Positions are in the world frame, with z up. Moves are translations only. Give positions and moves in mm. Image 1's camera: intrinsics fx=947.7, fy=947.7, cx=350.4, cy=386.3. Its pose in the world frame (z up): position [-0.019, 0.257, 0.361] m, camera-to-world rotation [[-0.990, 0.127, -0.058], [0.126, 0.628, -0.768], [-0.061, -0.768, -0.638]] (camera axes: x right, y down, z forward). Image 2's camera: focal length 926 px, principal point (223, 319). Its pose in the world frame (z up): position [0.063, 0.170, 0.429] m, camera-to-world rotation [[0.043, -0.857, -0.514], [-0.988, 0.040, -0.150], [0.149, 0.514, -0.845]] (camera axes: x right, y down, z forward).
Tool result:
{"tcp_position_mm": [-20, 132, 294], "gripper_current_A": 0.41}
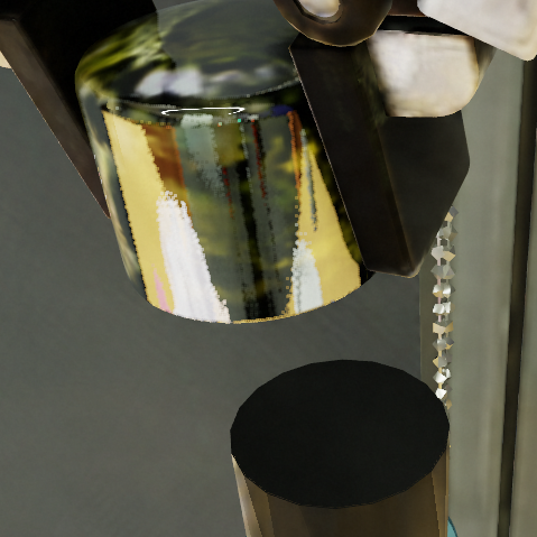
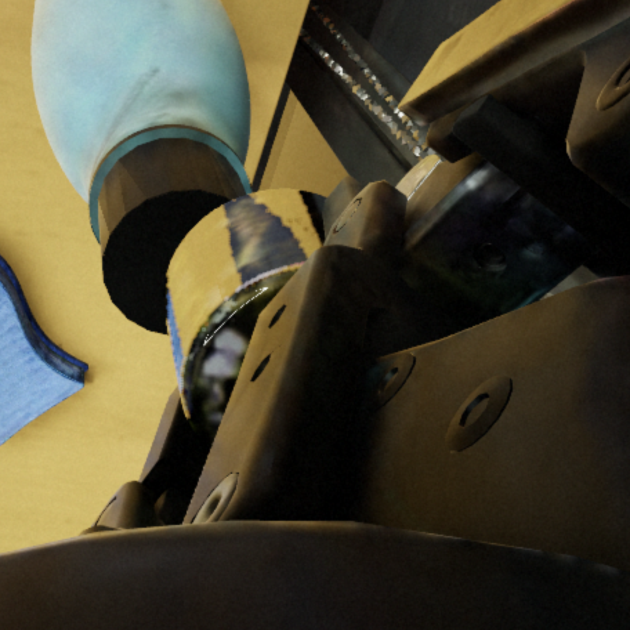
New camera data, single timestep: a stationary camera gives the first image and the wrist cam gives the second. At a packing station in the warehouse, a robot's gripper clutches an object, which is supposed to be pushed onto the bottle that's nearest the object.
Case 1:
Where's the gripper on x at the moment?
-20
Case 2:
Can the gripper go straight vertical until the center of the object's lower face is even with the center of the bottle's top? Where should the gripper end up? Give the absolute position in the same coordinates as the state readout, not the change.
[-20, 132, 268]
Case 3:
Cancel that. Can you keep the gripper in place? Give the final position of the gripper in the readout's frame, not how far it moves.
[-20, 132, 294]
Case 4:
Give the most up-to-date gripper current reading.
0.41 A
